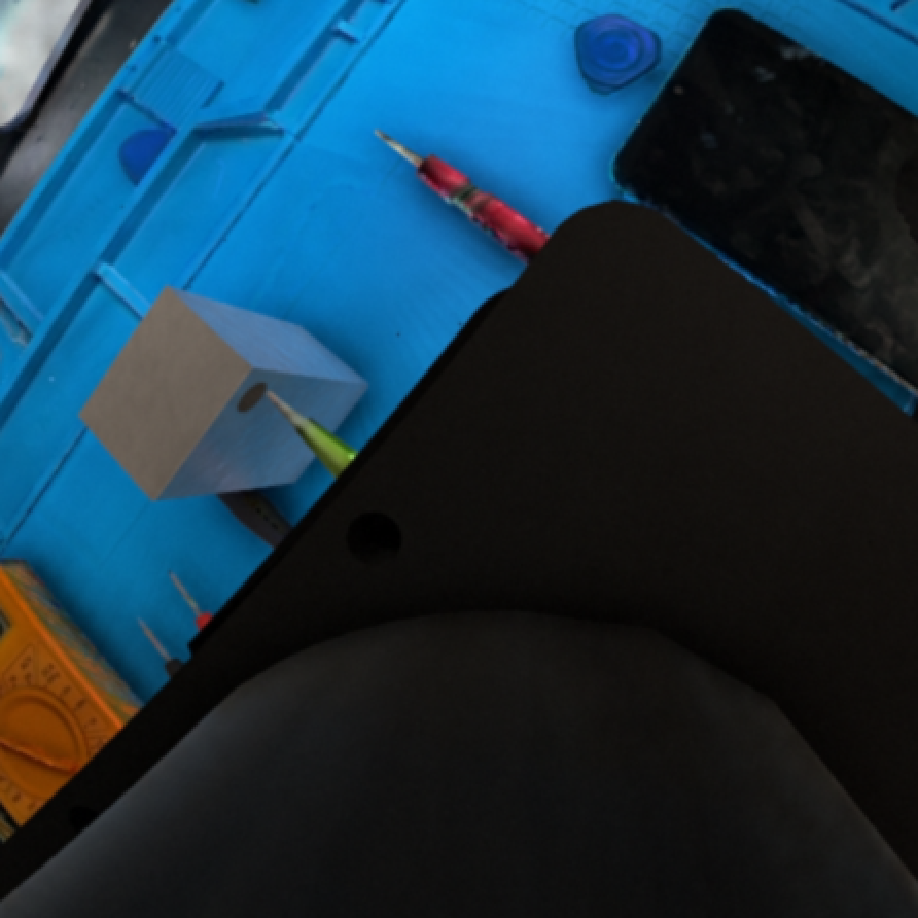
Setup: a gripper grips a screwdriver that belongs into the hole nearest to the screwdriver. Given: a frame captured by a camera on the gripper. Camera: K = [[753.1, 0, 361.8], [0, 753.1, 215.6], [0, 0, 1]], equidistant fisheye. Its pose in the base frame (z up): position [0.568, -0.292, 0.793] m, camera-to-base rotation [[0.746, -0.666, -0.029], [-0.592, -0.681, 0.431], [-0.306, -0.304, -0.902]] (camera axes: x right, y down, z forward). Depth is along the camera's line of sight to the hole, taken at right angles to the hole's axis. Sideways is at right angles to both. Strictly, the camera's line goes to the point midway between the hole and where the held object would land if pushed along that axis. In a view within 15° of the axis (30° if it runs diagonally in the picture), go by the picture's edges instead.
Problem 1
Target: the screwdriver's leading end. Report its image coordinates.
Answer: [267, 392]

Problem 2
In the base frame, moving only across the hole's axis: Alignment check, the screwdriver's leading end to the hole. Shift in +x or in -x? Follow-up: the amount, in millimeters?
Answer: 3.6 mm -x

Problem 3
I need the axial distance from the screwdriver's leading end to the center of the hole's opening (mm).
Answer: 3.0

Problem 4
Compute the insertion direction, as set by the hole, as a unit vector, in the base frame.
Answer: [-0.20, 0.98, 0.00]

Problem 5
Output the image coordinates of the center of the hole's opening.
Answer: [252, 397]

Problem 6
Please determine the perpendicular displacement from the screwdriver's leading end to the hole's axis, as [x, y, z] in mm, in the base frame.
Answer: [-3.6, -0.7, -1.8]

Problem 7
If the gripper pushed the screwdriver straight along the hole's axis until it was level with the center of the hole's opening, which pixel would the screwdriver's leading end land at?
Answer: [258, 384]

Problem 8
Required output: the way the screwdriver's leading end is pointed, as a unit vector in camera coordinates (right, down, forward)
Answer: [-0.72, -0.55, 0.42]

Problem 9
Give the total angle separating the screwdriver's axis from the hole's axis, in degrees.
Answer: 1
